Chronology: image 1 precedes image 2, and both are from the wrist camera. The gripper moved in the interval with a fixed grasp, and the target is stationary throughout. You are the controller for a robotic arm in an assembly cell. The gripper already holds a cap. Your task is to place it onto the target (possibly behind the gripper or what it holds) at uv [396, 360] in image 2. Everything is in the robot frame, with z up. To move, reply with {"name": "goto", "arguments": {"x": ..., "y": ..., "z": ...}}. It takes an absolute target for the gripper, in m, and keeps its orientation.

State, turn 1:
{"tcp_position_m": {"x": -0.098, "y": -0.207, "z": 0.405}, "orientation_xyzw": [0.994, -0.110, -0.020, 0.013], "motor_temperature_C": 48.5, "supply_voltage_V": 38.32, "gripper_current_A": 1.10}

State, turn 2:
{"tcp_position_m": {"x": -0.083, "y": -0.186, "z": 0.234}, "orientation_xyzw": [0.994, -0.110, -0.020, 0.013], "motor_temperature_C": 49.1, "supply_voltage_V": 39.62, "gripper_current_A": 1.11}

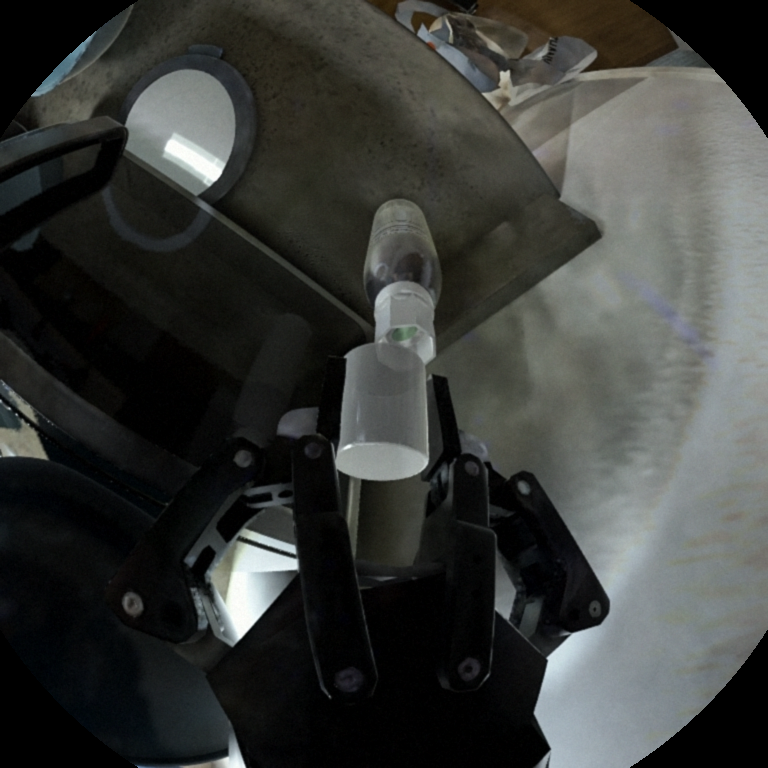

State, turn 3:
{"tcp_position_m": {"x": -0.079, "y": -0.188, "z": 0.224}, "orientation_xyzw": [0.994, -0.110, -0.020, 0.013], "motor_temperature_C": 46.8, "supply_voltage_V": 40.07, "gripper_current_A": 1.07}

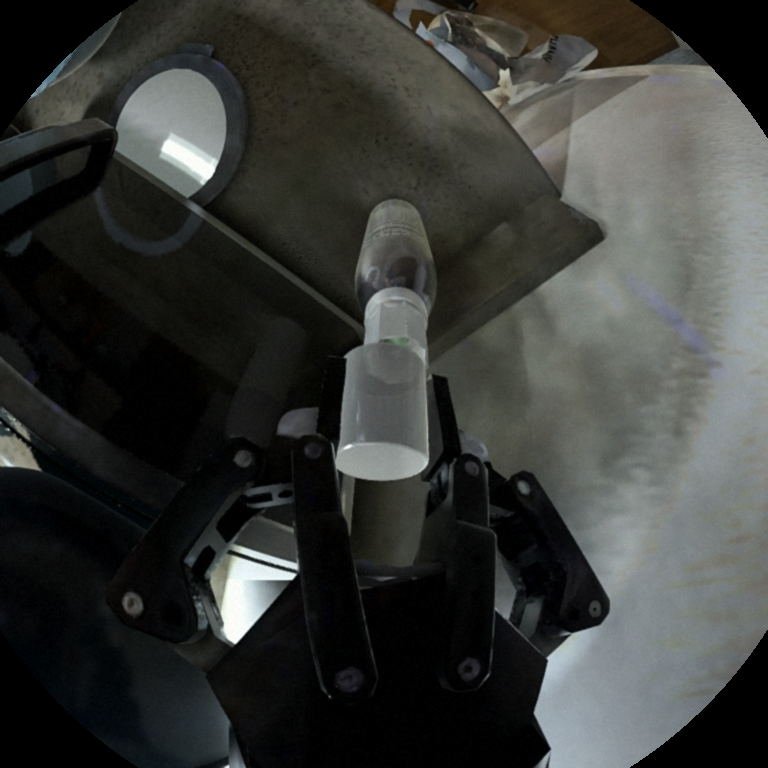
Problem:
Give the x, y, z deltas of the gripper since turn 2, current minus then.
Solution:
{"x": 0.004, "y": -0.002, "z": -0.010}

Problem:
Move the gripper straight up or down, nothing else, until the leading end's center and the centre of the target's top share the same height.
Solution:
{"name": "goto", "arguments": {"x": -0.079, "y": -0.188, "z": 0.215}}

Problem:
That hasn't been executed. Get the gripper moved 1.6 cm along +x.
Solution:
{"name": "goto", "arguments": {"x": -0.063, "y": -0.188, "z": 0.224}}
